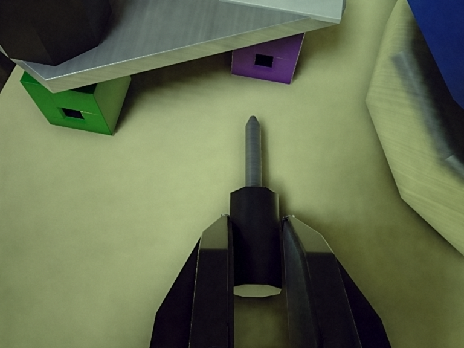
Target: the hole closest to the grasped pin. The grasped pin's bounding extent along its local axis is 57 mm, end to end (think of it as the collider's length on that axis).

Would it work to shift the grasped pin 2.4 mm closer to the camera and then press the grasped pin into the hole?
Not yet. Swing the grasped pin's rear end 10 degrees left and 6 degrees farther from the camera, pivoting on its leading end. Then make that move, and slide it straight in.
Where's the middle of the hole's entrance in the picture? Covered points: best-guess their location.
[263, 61]
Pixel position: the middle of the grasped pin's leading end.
[252, 116]
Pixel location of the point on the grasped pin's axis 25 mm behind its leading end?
[253, 183]
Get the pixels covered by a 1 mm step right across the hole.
2.9
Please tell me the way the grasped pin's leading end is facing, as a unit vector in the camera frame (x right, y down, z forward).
[0.02, -0.88, 0.48]
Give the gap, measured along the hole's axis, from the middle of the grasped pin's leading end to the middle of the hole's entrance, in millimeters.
20.9
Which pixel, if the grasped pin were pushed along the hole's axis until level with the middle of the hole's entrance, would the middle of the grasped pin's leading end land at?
[262, 66]
